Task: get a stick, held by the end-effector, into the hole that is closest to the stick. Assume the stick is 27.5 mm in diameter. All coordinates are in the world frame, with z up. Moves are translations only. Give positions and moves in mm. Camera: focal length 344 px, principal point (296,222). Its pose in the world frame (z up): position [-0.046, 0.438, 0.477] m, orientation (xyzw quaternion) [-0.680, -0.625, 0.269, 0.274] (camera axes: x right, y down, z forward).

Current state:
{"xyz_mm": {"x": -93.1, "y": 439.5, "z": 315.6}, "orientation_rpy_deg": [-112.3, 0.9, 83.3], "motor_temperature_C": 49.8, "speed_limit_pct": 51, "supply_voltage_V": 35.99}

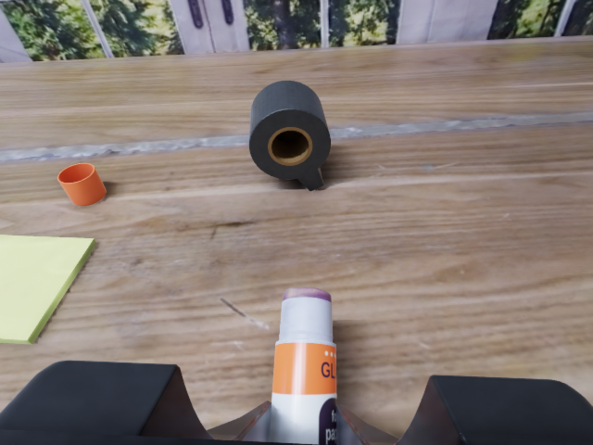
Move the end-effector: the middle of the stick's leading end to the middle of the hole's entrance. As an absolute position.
{"x": -222.5, "y": 439.3, "z": 315.8}
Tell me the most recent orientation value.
[-112.3, 0.9, 83.3]
